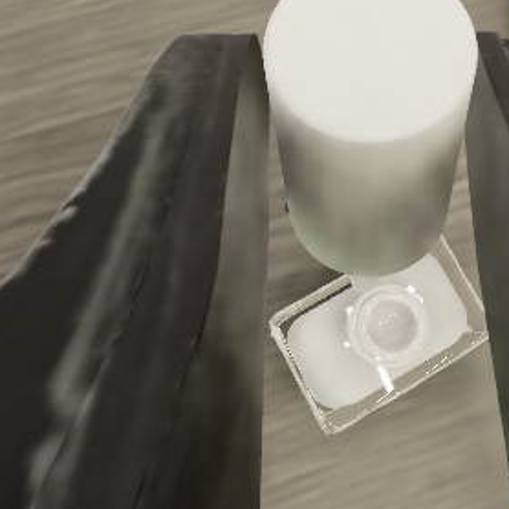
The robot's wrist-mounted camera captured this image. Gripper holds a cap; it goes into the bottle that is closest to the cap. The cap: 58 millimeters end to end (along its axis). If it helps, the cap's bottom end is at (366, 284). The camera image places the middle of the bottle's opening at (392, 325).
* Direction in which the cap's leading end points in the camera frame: [0.04, 0.55, 0.84]
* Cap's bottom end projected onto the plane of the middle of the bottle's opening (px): (351, 294)

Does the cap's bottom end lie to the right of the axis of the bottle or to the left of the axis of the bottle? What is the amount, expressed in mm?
5.9 mm left

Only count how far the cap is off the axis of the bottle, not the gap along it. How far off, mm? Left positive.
5.9 mm

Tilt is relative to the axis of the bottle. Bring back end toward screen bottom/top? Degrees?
Toward screen bottom, 14°

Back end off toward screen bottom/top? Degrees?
Toward screen top, 14°

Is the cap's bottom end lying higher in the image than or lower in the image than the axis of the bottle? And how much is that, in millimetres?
4.3 mm higher

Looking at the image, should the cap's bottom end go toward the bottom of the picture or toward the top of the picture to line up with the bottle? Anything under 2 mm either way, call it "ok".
Down

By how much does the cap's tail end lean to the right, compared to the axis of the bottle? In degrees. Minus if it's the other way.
-4

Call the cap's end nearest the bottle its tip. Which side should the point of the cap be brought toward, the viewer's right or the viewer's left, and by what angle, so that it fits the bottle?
The viewer's left, 4°
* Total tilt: 15 degrees
